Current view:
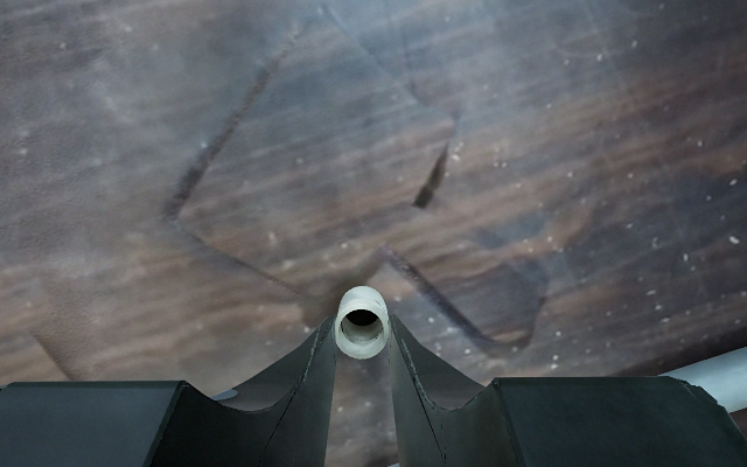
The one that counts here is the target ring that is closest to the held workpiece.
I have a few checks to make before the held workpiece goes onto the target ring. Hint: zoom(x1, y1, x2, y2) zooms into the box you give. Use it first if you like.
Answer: zoom(310, 260, 430, 380)
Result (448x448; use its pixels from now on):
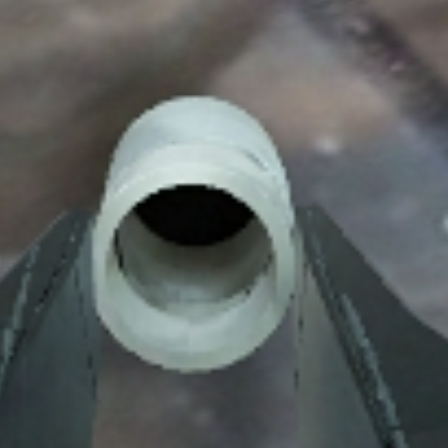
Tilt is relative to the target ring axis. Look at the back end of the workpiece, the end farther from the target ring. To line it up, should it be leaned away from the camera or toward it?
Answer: Away
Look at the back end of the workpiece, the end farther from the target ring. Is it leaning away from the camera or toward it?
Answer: Toward it
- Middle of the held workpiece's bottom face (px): (194, 239)
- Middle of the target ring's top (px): (196, 230)
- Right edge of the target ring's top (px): (293, 233)
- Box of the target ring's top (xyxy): [99, 135, 293, 323]
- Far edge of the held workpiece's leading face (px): (190, 336)
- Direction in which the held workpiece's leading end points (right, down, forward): [0.00, -0.04, 1.00]
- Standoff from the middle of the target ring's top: 2.0 mm
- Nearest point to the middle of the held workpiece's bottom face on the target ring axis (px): (196, 236)
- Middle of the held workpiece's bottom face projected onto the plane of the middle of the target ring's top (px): (194, 232)
